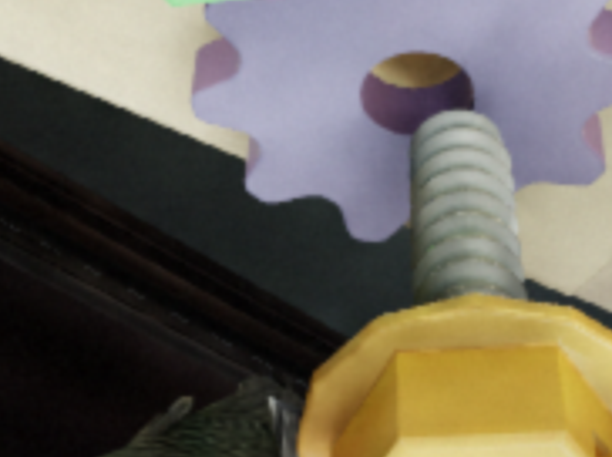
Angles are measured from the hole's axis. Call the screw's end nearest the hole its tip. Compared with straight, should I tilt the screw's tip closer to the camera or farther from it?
Closer to the camera.

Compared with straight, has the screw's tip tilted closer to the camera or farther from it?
Farther from the camera.

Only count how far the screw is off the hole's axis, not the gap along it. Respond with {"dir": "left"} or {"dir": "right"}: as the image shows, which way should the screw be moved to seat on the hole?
{"dir": "left"}

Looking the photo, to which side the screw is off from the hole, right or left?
Right

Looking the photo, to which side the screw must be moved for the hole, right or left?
Left

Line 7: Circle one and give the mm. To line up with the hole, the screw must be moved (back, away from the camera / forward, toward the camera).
Forward, toward the camera, 4 mm
